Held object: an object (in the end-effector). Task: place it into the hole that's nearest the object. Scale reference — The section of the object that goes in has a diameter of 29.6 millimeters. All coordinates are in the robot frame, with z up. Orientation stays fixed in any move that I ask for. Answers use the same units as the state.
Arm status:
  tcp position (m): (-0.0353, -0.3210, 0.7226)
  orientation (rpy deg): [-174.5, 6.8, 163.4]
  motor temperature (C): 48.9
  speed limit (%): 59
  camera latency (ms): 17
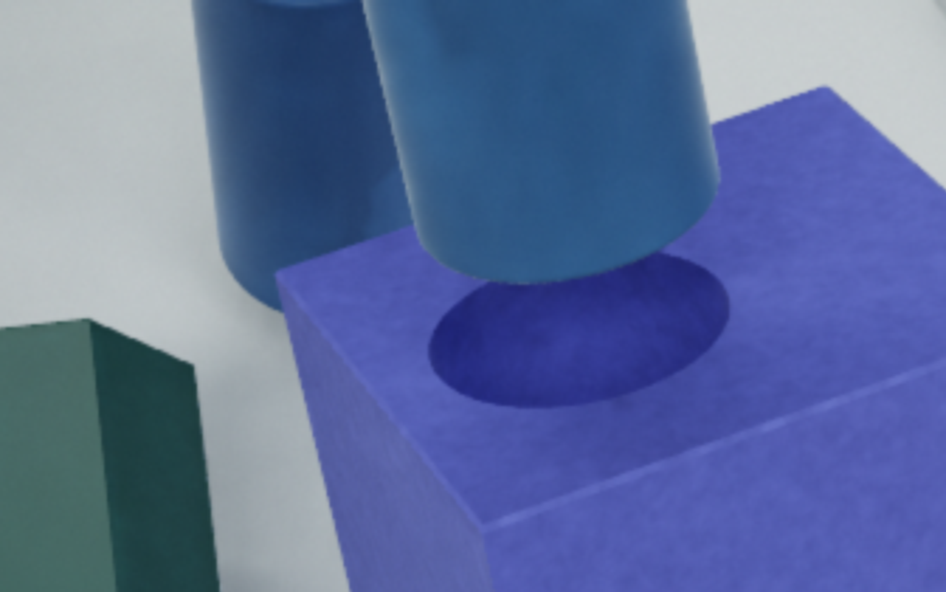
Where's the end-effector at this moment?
(-0.0353, -0.3210, 0.7226)
